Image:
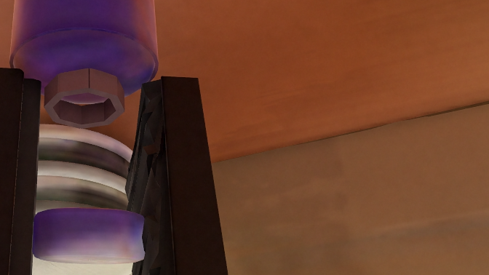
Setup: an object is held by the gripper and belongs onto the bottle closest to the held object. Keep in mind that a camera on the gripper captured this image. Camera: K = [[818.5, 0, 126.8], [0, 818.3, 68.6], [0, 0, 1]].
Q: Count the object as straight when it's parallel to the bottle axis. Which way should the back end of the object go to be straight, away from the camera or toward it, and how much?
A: Toward the camera, 14 degrees.

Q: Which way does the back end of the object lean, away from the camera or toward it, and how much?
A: Away from the camera, 14 degrees.

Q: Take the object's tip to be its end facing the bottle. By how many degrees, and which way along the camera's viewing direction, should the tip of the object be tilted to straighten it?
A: 14° away from the camera

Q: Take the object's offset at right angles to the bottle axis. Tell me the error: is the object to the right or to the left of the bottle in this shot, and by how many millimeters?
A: To the right, 1.0 millimeters

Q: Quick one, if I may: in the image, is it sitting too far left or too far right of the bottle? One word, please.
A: right

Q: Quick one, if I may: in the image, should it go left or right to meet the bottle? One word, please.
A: left

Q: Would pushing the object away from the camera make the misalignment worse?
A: Yes

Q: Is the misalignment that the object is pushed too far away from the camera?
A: Yes

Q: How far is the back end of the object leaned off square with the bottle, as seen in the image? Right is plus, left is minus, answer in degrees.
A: -2°

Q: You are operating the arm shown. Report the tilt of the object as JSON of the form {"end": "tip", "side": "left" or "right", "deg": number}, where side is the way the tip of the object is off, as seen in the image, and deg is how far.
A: {"end": "tip", "side": "right", "deg": 2}
